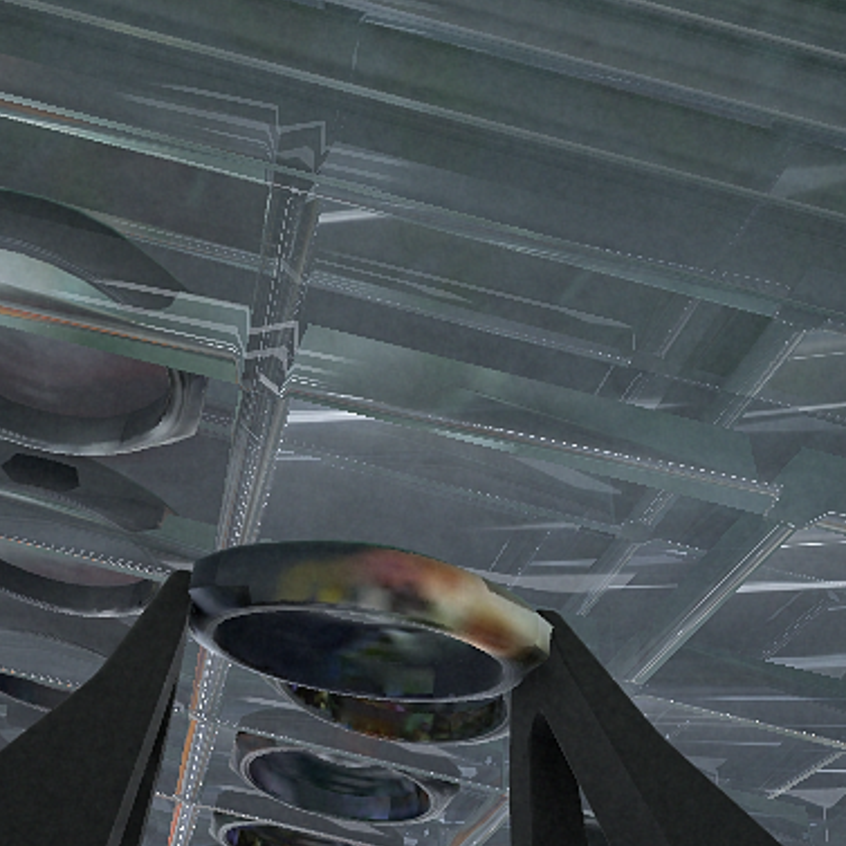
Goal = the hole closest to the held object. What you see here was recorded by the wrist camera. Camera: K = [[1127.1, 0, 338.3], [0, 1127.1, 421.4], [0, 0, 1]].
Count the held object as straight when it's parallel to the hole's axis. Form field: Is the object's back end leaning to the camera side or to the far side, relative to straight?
The back end leans 10° to the far side.
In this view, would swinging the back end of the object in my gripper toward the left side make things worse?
No
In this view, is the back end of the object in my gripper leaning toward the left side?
No
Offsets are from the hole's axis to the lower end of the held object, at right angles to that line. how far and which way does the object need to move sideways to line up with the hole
13.9 mm right
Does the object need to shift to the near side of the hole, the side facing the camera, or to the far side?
near
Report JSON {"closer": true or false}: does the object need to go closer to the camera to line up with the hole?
{"closer": true}
